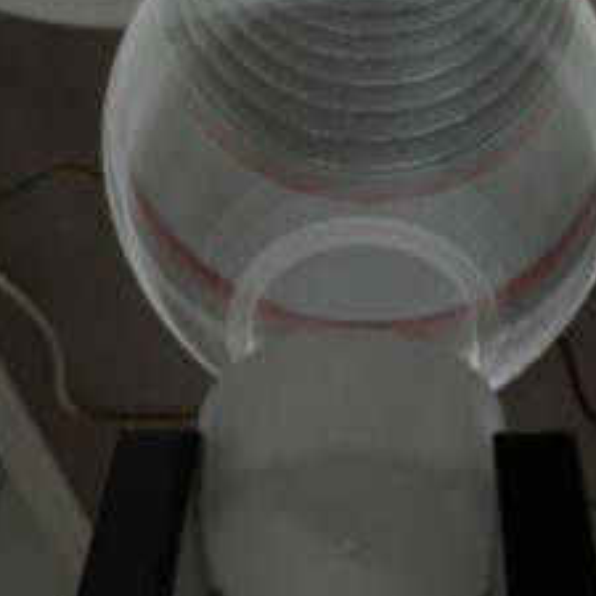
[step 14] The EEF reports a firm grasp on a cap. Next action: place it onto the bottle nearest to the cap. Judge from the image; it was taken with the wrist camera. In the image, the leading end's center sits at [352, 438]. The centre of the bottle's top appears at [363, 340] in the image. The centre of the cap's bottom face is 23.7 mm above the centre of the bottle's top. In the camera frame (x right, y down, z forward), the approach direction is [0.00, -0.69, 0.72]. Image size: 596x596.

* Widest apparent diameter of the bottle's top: 274 px
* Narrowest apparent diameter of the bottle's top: 217 px
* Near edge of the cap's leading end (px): [355, 327]
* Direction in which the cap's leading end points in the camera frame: [-0.01, -0.77, 0.64]
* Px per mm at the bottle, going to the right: 9.5
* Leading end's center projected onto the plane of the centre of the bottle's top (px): [357, 284]
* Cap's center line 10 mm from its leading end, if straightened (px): [350, 517]
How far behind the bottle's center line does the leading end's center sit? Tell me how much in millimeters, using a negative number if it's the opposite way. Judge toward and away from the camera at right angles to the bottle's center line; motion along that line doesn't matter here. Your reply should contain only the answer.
-7.1
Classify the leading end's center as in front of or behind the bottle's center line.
In front
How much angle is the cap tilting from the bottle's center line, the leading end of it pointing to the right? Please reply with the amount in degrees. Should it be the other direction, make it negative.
-1
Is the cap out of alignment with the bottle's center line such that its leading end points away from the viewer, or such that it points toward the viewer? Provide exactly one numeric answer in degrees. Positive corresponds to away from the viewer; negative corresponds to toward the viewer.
-7
